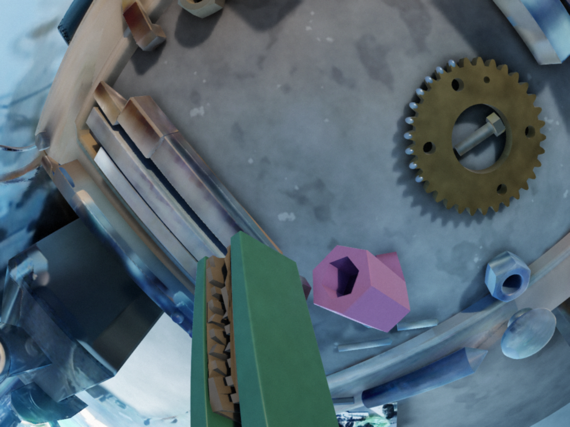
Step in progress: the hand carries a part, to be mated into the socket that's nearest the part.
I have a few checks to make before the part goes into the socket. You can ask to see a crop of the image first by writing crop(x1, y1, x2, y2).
crop(230, 240, 380, 390)
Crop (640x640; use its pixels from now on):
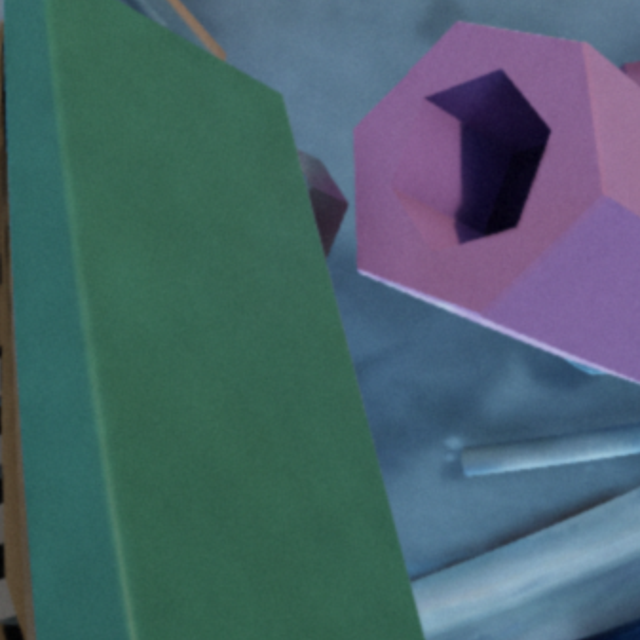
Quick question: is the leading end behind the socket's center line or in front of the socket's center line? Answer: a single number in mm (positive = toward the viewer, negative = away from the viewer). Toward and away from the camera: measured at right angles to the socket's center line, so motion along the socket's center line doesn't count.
-6
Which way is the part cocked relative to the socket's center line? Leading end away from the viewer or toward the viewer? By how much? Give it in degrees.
1° away
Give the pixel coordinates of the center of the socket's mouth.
(468, 159)
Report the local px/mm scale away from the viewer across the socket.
8.9
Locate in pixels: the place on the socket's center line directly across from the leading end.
(409, 124)
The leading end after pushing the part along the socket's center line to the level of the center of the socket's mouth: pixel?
(359, 249)
